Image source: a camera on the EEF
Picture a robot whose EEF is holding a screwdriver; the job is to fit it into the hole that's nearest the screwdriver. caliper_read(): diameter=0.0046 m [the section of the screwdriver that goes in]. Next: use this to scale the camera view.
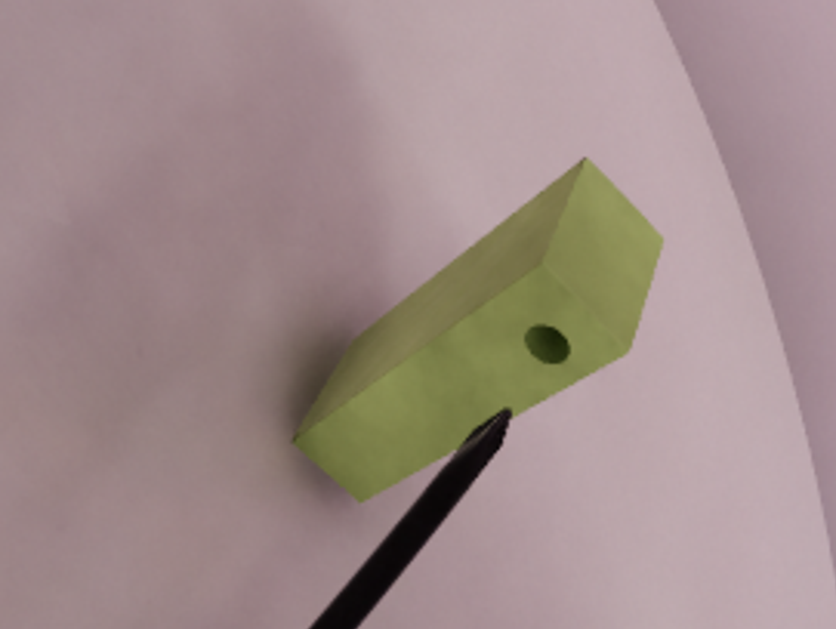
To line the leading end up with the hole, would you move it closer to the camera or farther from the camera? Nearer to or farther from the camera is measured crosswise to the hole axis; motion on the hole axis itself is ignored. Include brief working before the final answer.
Leading end at (508, 411), hole at (547, 344)
Gap along the axis ≈ 12.6 mm
Pushed straight in, it lands at (531, 358)
Its miss has a component of 19.3 px farther from the camera
Scale that way ≈ 4.85 px/mm
Offset = 19.3 / 4.85 = 4.0 mm
So: closer

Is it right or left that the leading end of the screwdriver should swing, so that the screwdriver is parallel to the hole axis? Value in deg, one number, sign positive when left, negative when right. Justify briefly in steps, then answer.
Leading end at (508, 411)
30 mm back along its center line: (405, 540)
If it were straight, that would be at (438, 561)
The difference has a component of 38.2 px left
At about 7.76 px/mm, that's 38.2 / 7.76 = 4.9 mm
Its back end leans asin(4.9 / 30) = 9° that way, so its leading end points right
So: +9

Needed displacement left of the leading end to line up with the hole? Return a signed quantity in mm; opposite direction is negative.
-1.4

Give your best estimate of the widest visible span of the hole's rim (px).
48 px

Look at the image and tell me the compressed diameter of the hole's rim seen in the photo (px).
35 px

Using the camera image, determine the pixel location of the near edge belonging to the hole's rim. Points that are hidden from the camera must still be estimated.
(554, 328)

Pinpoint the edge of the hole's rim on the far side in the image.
(540, 360)

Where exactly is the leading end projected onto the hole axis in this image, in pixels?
(524, 398)
